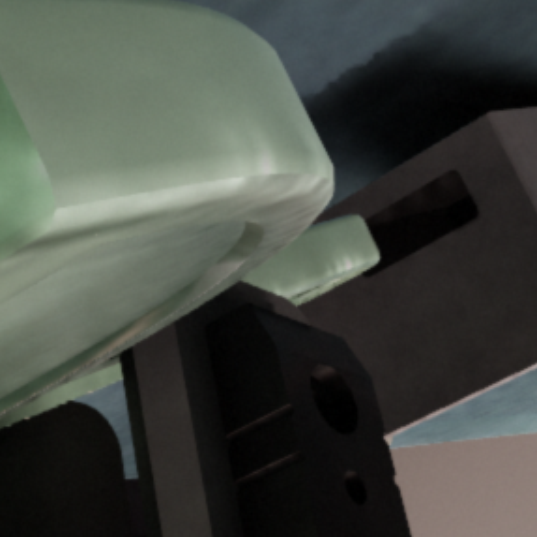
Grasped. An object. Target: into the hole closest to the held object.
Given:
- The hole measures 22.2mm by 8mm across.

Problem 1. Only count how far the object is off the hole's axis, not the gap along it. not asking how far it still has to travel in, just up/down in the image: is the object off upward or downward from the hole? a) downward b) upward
a
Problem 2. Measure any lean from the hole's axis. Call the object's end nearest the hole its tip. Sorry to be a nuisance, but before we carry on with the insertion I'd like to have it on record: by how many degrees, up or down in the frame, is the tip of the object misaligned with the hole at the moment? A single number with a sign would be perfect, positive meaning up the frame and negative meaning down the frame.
+2°
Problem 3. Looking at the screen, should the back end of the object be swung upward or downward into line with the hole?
upward
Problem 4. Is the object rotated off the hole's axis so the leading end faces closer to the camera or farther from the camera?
farther
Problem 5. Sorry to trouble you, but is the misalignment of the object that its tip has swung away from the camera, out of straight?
Yes
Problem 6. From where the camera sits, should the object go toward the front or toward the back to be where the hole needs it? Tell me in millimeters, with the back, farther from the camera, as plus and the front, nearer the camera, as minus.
+1.4 mm
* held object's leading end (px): [334, 258]
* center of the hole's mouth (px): [409, 224]
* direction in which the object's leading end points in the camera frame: [0.46, -0.14, 0.88]
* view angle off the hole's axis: 27 deg
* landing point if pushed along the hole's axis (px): [420, 235]
